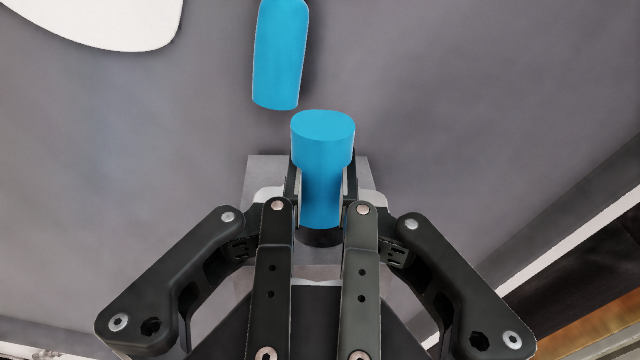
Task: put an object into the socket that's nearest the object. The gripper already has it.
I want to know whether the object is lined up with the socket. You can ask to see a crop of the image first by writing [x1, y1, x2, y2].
[190, 60, 420, 290]
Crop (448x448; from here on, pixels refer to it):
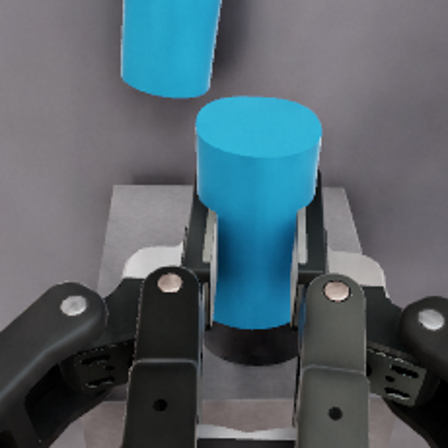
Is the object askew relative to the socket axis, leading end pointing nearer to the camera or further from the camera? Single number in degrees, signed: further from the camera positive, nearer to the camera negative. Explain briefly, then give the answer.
Leading end at (251, 295)
50 mm back along its center line: (263, 152)
If it were straight, that would be at (264, 144)
The difference has a component of 7.5 px nearer to the camera
At about 2.34 px/mm, that's 7.5 / 2.34 = 3.2 mm
Its tail end leans asin(3.2 / 50) = 4° that way, so its leading end points further from the camera
Answer: 4
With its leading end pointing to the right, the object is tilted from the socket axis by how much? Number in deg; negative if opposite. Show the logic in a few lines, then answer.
Leading end at (251, 295)
50 mm back along its center line: (263, 152)
If it were straight, that would be at (264, 144)
The difference has a component of 0.0 px to the right
At about 4.31 px/mm, that's 0.0 / 4.31 = 0.0 mm
Its tail end leans asin(0.0 / 50) = 0° that way
Answer: 0
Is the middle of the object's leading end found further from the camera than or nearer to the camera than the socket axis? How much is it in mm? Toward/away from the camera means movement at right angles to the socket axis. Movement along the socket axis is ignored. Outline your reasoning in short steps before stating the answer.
Leading end at (251, 295), socket at (255, 332)
Gap along the axis ≈ 11.6 mm
Pushed straight in, it lands at (249, 323)
Its miss has a component of 8.2 px further from the camera
Scale that way ≈ 2.58 px/mm
Offset = 8.2 / 2.58 = 3.2 mm
Answer: further, 3.2 mm
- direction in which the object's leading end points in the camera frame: [-0.06, 0.72, 0.69]
